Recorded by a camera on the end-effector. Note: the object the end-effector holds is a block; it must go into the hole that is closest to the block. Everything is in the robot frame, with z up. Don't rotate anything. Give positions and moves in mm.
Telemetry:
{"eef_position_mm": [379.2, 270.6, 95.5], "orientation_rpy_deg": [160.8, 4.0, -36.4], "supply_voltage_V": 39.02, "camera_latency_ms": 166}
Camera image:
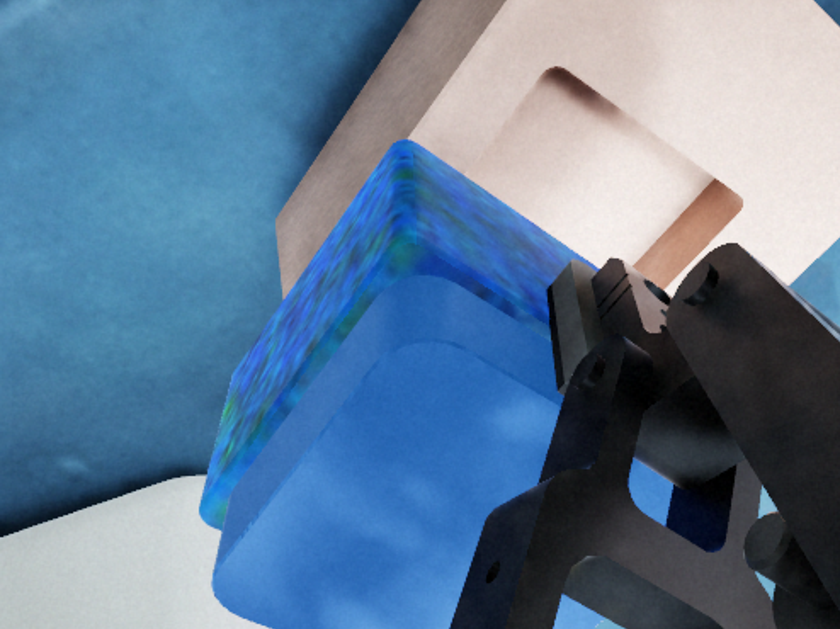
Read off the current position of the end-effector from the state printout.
[379.2, 270.6, 95.5]
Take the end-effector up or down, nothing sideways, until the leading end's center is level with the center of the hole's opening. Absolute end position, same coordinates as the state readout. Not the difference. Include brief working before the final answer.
Now at [379.2, 270.6, 95.5]
Move by [0.0, 0.0, -28.5]
x: 379.2 + 0.0 = 379.2
y: 270.6 + 0.0 = 270.6
z: 95.5 - 28.5 = 67.0
Final answer: [379.2, 270.6, 67.0]
